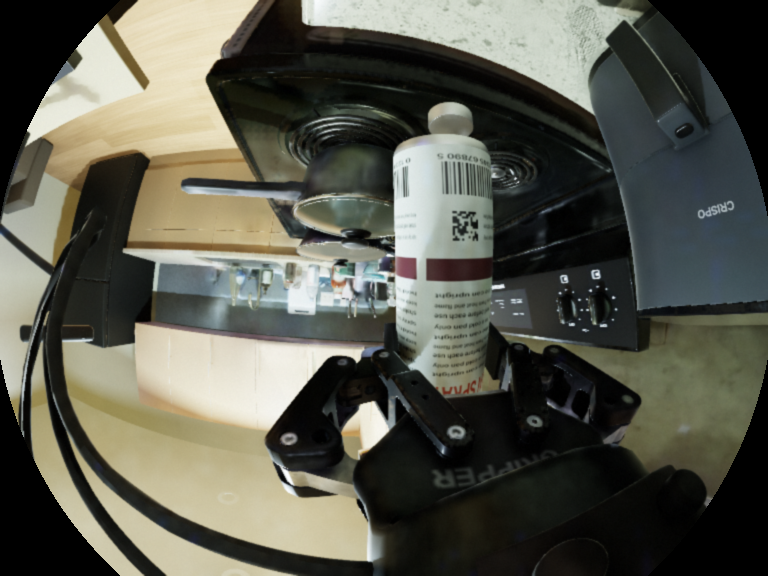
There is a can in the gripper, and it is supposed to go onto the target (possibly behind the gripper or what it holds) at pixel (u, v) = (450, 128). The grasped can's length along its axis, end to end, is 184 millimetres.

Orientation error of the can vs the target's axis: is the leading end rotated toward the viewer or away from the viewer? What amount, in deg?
toward, 16°

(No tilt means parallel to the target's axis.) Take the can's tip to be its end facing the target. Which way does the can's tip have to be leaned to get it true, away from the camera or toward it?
Away

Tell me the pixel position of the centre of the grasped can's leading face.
x=441, y=149

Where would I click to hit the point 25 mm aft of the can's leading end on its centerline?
x=443, y=192

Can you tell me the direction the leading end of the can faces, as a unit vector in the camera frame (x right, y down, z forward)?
[-0.02, -0.98, -0.19]

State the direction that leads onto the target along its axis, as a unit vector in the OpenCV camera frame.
[0.05, -1.00, 0.08]

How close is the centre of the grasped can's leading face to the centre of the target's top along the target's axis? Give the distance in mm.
15.2 mm

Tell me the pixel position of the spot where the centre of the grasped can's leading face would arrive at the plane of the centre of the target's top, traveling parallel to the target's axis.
x=440, y=128

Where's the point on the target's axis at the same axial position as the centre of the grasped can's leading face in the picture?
x=452, y=149

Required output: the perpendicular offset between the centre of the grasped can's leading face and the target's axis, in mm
6.1 mm
